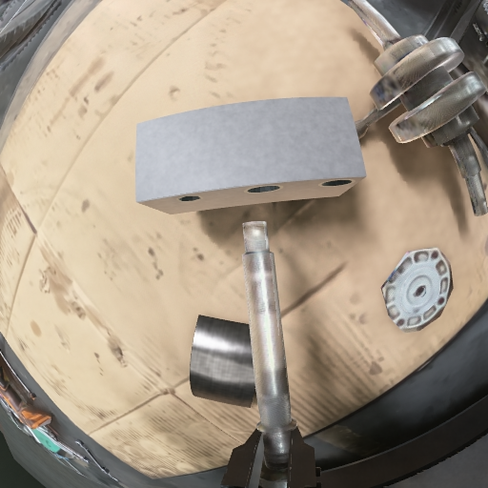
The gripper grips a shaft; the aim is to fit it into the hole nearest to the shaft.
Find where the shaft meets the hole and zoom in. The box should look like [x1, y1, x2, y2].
[130, 130, 350, 350]
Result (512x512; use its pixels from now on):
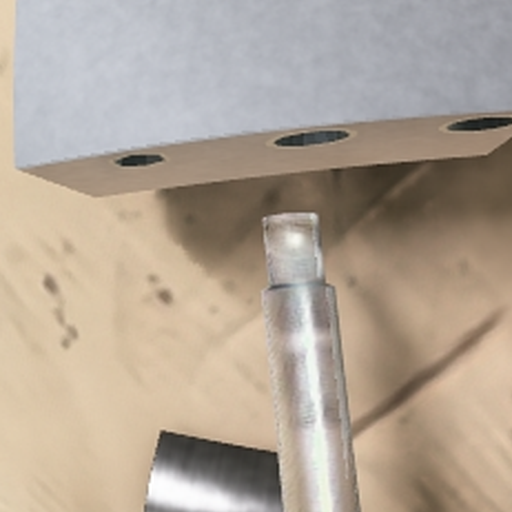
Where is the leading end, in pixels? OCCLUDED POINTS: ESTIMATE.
(290, 215)
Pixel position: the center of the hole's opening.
(311, 138)
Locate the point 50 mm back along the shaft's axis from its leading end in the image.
(313, 439)
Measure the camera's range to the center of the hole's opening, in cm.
13.0 cm
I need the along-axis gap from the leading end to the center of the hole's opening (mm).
17 mm
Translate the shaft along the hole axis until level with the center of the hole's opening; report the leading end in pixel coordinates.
(282, 143)
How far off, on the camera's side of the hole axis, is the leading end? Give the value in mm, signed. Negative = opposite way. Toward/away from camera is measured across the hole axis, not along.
-1
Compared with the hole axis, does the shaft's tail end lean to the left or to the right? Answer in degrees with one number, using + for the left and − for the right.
-0.5
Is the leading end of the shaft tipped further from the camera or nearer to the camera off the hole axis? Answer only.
Further
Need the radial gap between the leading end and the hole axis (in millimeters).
7 mm
